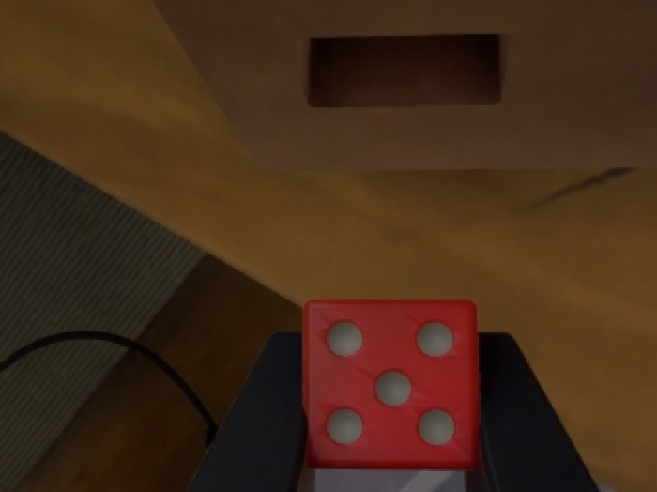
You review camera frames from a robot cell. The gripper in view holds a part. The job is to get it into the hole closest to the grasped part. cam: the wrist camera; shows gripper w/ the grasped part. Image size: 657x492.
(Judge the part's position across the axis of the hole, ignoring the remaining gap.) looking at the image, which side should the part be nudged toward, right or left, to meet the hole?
right

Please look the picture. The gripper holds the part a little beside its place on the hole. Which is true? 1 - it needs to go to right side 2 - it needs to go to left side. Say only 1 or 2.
1

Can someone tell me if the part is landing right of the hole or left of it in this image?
It's landing left of it.

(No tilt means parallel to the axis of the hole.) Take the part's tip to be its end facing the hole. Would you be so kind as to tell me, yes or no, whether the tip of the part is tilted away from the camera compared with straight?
No

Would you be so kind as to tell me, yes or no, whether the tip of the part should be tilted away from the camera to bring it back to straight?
Yes

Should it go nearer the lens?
Yes

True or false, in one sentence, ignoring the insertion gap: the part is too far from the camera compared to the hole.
True, it is too far from the camera.

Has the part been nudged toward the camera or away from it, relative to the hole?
Away from it
